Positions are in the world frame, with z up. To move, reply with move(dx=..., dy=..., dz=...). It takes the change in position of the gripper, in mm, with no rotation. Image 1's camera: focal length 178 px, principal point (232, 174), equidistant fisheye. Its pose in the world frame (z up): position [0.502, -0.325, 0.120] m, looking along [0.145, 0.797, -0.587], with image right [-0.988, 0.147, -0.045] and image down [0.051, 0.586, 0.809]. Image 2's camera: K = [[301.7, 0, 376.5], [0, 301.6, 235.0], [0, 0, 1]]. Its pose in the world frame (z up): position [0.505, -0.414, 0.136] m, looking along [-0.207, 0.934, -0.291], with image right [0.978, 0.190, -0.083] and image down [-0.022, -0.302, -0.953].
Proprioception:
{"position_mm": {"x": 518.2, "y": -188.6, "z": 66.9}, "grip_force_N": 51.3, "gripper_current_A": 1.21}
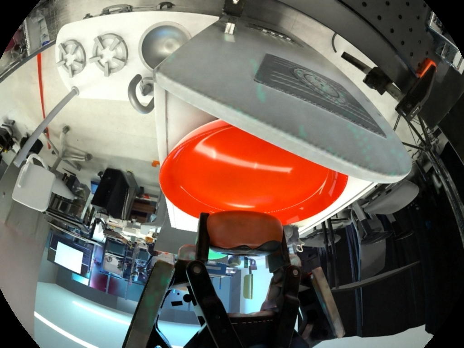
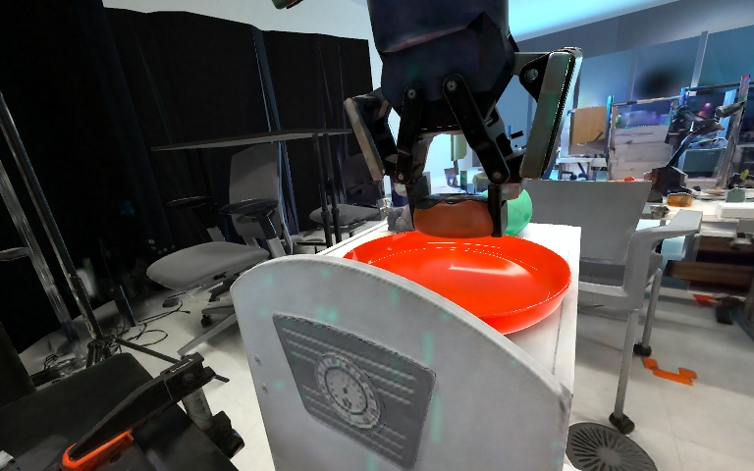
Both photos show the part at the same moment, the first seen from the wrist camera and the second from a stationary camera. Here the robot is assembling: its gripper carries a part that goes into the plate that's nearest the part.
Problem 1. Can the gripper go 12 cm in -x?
move(dx=-120.0, dy=0.0, dz=0.0)
